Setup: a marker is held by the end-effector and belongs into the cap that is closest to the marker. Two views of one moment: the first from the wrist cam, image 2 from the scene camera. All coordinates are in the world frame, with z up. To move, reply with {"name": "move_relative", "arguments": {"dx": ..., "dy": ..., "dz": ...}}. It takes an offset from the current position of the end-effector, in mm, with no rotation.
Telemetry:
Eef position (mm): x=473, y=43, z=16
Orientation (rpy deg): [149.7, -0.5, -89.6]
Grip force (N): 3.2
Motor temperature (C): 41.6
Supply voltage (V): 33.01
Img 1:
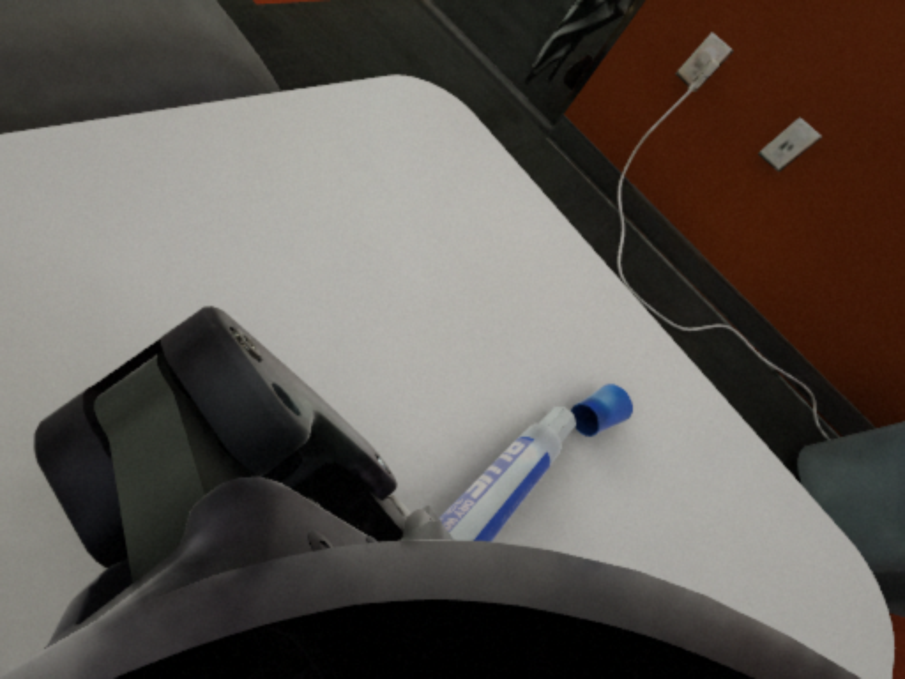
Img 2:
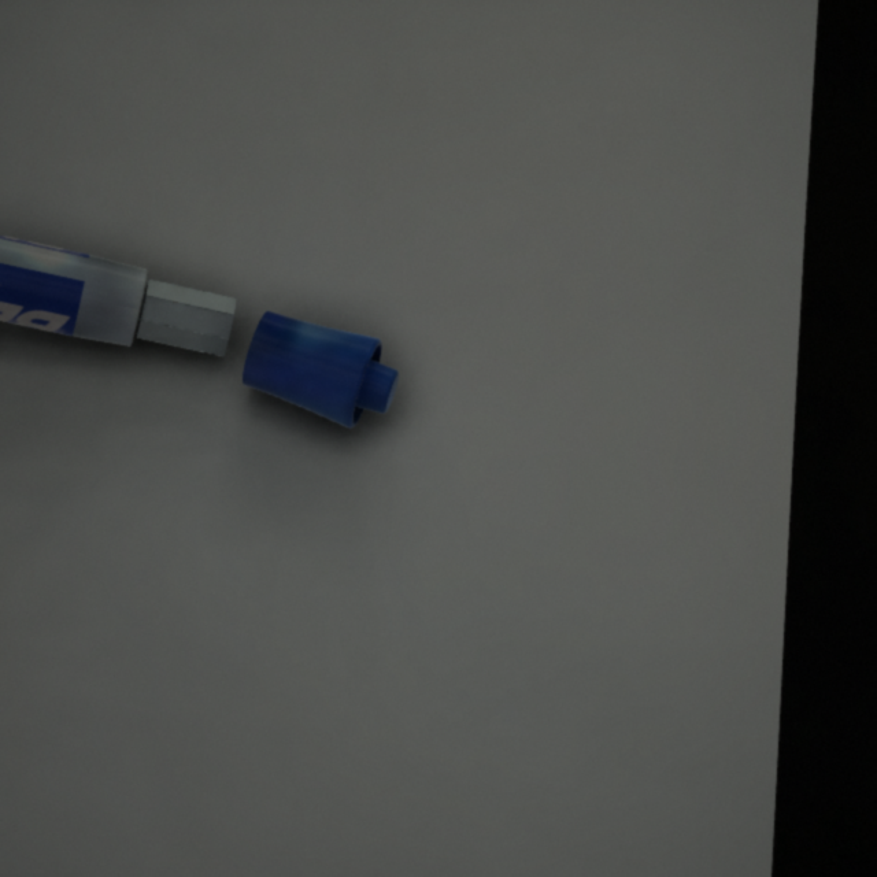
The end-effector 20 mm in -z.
{"name": "move_relative", "arguments": {"dx": 0, "dy": 0, "dz": -20}}
